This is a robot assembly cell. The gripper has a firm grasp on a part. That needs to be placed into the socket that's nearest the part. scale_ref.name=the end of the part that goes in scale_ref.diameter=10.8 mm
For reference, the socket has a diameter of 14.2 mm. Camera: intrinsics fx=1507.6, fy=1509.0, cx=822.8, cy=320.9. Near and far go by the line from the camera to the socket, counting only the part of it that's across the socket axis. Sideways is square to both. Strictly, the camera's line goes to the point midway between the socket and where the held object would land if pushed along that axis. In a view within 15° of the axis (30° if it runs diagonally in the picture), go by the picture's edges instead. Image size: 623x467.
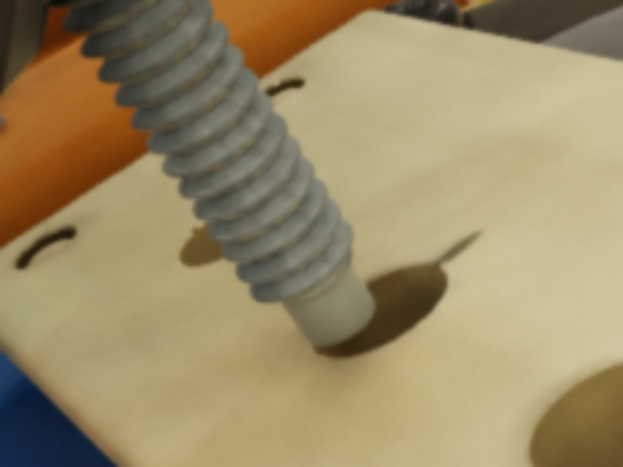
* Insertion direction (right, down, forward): [0.34, 0.76, 0.56]
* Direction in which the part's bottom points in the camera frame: [0.29, 0.74, 0.61]
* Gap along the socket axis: 2 mm
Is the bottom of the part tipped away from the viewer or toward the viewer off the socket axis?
Away
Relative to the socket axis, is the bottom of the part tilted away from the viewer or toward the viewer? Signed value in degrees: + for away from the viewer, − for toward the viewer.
4
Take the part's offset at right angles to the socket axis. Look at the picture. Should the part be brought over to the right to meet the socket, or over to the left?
right
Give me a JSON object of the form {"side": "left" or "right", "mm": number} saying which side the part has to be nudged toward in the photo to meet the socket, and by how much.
{"side": "right", "mm": 4}
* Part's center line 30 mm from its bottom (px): [169, 62]
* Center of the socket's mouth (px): [381, 308]
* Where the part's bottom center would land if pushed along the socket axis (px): [353, 338]
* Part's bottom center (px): [342, 323]
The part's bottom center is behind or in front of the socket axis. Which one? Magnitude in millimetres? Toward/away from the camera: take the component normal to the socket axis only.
In front, 3 mm
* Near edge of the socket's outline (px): [400, 335]
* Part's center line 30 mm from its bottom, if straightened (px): [160, 58]
